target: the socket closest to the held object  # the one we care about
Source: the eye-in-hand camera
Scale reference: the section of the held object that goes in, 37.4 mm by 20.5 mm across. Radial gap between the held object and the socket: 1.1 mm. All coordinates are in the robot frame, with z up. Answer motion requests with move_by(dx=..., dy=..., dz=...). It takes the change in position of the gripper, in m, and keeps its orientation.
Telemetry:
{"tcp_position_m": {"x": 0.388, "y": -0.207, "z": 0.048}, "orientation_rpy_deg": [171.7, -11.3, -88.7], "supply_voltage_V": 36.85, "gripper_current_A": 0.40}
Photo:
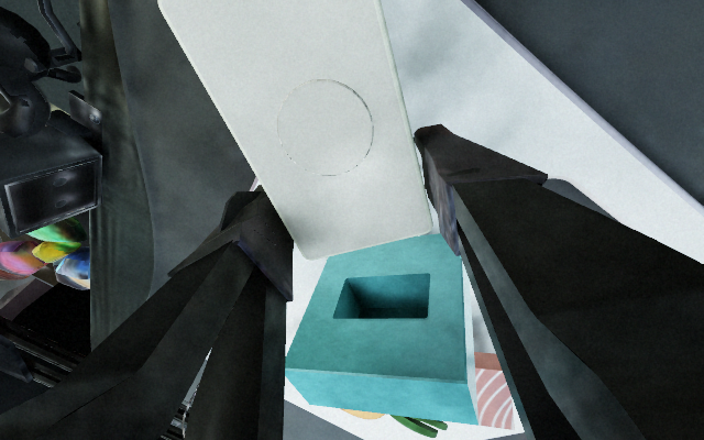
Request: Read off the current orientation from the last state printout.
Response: [171.7, -11.3, -88.7]

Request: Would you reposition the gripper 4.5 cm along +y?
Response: move_by(dx=0.000, dy=0.045, dz=0.000)
